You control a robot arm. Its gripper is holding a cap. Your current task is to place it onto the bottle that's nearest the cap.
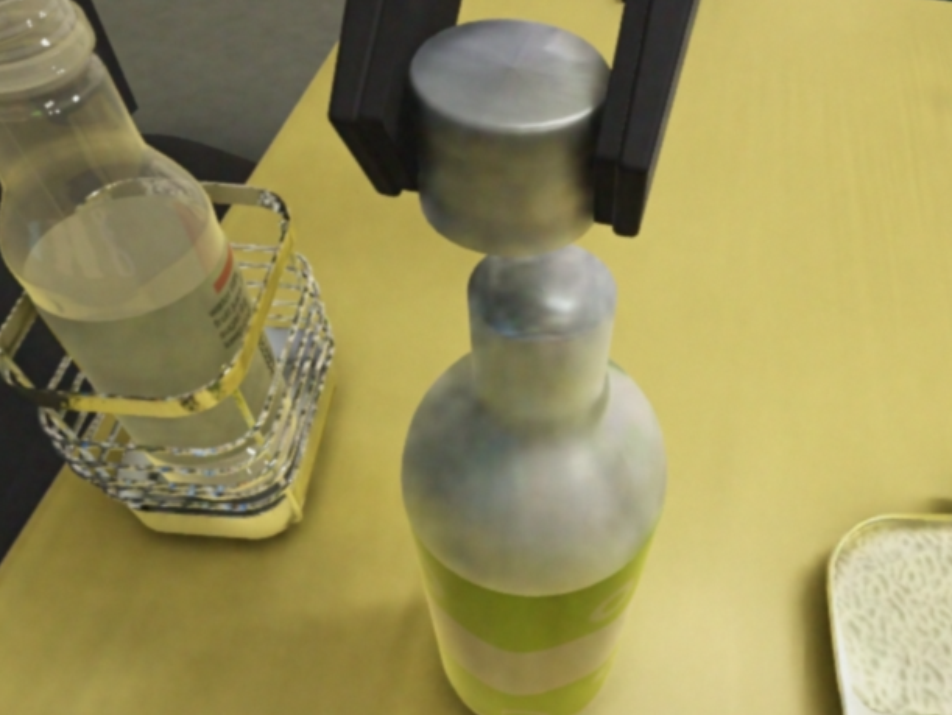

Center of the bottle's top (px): x=542, y=290
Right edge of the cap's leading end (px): x=599, y=205
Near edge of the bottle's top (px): x=542, y=347
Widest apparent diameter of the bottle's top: 151 px
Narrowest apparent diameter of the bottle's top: 108 px
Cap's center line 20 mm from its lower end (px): x=511, y=83
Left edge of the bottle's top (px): x=466, y=288
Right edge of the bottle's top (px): x=617, y=292
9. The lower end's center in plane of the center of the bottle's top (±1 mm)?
No
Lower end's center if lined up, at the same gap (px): x=545, y=209
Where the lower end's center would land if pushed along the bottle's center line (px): x=511, y=283
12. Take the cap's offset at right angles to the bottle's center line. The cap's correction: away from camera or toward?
Toward the camera.
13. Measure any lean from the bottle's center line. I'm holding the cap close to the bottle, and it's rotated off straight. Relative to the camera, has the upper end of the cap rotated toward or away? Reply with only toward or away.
away
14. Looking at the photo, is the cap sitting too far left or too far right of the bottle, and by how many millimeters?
Too far left, 6 mm
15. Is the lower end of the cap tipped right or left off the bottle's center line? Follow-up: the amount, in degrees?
Left, 1°
